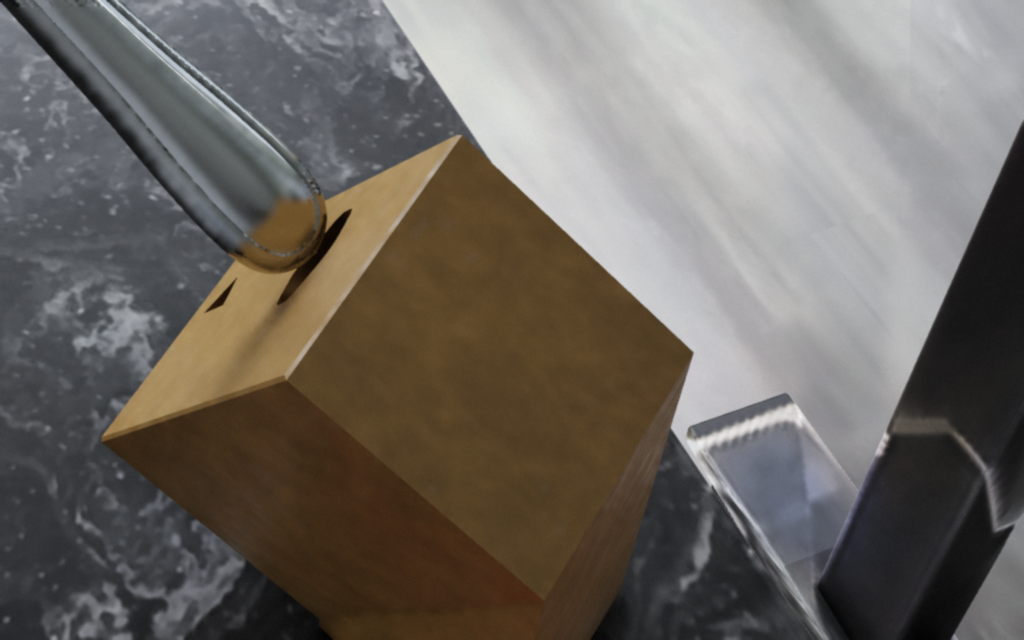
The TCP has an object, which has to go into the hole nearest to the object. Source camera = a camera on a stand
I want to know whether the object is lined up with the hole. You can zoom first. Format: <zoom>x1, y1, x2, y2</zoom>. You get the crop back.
<zoom>0, 0, 440, 440</zoom>
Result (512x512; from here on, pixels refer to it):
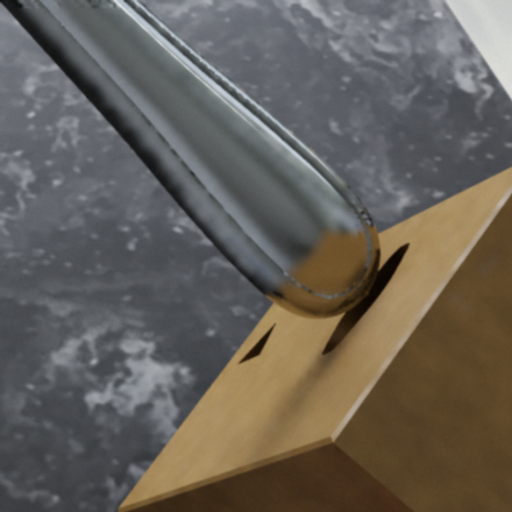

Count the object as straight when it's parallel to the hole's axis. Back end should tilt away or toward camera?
away

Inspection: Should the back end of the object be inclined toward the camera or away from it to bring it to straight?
The back end should be inclined 4° away from the camera.

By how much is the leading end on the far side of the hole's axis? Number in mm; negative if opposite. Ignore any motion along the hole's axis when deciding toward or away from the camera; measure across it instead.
-0.2
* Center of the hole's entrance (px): (366, 298)
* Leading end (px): (363, 295)
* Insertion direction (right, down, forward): [0.71, 0.64, 0.30]
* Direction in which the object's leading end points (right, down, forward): [0.65, 0.67, 0.36]

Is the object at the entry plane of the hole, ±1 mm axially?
Yes
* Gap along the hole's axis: 0.6 mm
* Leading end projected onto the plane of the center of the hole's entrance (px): (366, 298)
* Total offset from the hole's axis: 0.2 mm
